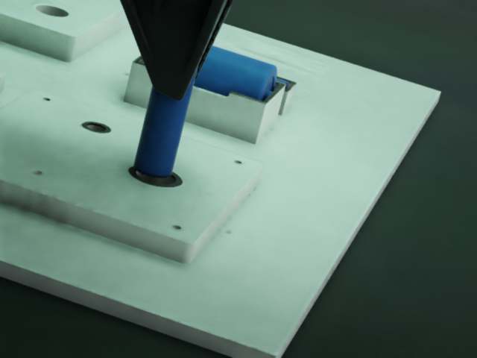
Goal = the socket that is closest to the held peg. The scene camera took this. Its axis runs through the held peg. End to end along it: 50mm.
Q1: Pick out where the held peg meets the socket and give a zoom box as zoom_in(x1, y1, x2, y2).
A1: zoom_in(80, 70, 240, 230)
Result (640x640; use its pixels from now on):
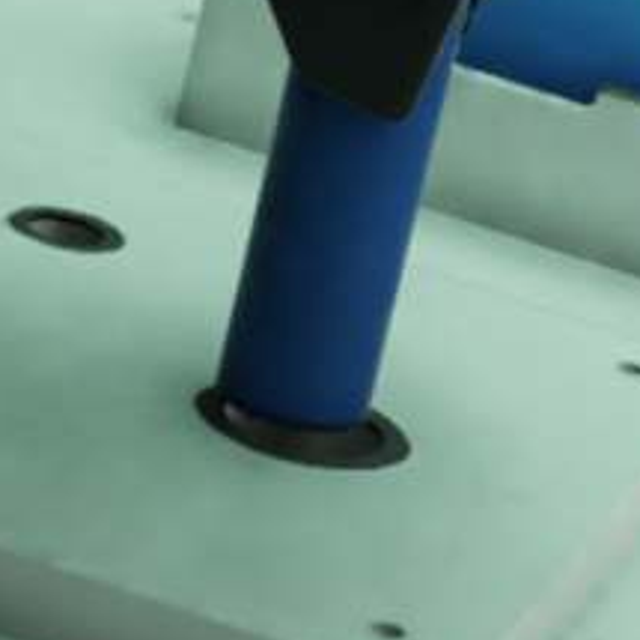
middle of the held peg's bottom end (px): (290, 402)
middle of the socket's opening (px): (304, 423)
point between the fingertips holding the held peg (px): (364, 75)
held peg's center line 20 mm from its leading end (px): (333, 222)
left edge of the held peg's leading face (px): (214, 384)
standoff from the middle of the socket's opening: 1.7 mm
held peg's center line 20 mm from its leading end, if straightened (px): (333, 221)
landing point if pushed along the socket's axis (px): (286, 418)
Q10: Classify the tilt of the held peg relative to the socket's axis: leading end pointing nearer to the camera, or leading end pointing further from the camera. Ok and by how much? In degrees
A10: 0°
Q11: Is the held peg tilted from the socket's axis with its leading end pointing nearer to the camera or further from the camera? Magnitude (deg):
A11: 0°
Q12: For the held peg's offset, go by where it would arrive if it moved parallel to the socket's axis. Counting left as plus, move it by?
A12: -1.9 mm
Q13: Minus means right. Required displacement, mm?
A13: -1.9 mm
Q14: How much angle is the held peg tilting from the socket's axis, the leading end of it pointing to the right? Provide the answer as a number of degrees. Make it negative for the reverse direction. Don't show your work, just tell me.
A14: 0
